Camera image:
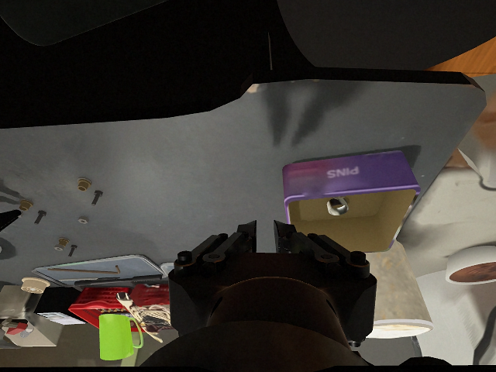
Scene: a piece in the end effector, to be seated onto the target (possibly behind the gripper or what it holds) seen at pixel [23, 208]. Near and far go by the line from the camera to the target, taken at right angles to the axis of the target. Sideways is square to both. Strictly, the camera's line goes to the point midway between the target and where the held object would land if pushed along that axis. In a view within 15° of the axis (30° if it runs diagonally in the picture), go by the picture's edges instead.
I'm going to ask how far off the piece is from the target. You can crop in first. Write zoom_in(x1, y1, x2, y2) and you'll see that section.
zoom_in(0, 150, 100, 250)
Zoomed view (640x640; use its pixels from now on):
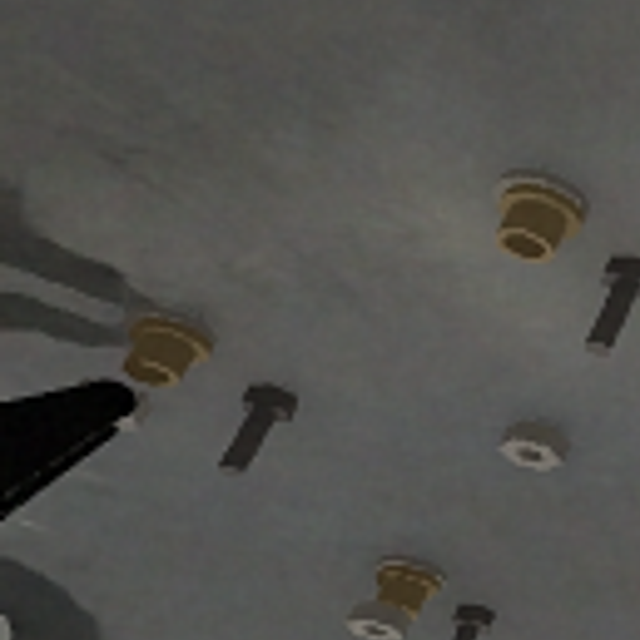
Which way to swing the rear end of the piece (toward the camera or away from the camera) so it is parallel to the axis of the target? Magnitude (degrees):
Toward, 4°
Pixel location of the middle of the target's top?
(150, 373)
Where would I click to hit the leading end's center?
(118, 393)
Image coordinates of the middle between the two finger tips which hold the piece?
(134, 395)
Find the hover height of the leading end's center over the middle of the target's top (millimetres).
2.8 mm
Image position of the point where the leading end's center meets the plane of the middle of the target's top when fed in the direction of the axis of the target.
(125, 382)
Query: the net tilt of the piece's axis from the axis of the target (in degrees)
4°
